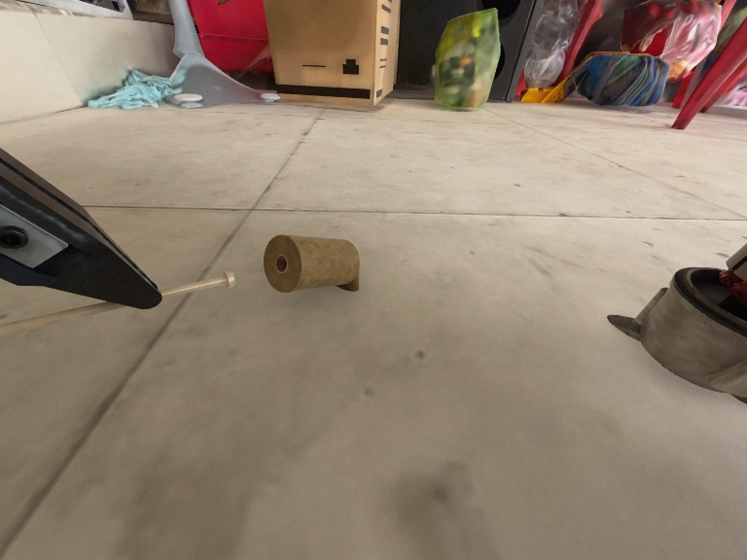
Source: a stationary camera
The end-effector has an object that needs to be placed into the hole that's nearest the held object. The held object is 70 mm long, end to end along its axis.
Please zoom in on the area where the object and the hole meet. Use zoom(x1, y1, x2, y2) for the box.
zoom(160, 230, 340, 410)
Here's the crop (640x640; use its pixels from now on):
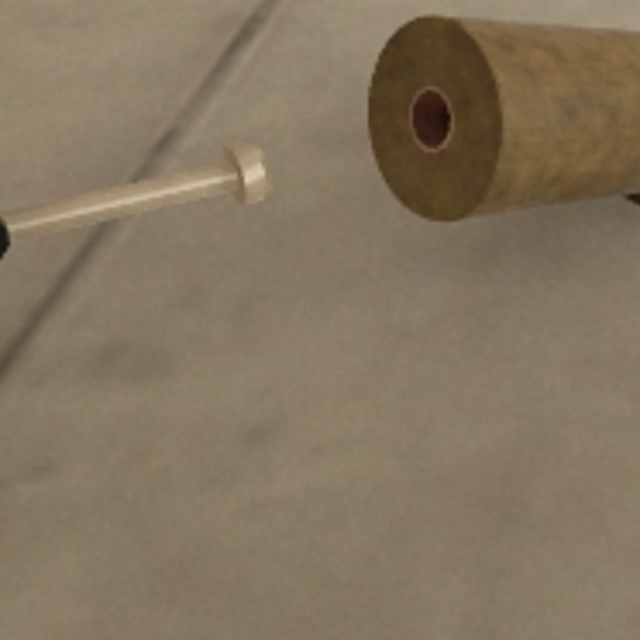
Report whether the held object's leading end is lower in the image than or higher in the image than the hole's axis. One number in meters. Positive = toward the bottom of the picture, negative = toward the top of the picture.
0.0057
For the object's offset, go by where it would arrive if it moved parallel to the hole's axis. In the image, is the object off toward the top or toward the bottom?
Bottom
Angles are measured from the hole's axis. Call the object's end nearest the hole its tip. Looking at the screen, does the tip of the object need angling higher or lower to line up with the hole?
Lower
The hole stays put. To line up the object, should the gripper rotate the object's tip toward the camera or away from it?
Rotate the tip 13° away from the camera.
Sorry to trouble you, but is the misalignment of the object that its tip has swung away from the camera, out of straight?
No
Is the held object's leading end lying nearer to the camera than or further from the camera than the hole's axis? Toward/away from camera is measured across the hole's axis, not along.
Further
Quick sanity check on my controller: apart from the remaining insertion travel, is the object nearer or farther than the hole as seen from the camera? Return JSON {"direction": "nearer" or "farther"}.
{"direction": "farther"}
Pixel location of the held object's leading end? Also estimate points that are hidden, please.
(262, 169)
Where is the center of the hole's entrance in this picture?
(431, 119)
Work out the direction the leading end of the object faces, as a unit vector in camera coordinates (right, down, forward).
[0.69, -0.24, 0.68]
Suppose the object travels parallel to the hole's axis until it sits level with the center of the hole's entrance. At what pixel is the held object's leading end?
(407, 158)
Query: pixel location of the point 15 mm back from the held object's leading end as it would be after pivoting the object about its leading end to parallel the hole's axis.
(140, 178)
